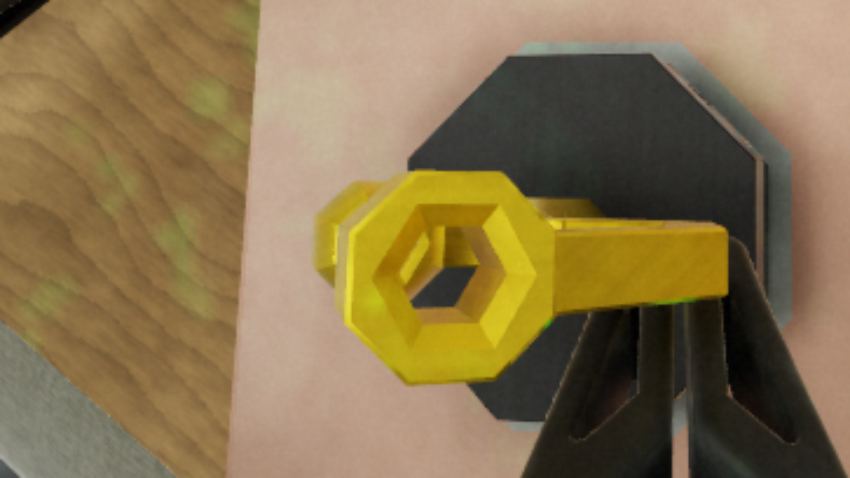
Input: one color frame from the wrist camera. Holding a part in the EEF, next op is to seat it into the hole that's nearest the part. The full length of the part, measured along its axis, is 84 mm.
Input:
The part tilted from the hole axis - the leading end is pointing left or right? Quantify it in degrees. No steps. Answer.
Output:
right, 4 deg
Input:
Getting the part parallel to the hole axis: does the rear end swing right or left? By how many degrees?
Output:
right, 4 deg
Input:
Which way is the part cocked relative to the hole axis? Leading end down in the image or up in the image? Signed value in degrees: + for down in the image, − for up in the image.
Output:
0
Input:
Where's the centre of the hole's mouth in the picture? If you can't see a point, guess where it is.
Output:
[597, 232]
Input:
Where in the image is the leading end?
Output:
[595, 232]
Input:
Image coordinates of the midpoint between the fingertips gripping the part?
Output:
[691, 243]
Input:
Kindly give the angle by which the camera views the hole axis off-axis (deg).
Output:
11 deg
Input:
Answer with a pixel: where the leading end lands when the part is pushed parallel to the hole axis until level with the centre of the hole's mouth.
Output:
[599, 231]
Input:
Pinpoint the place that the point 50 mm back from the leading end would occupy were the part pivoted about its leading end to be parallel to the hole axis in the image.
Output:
[485, 244]
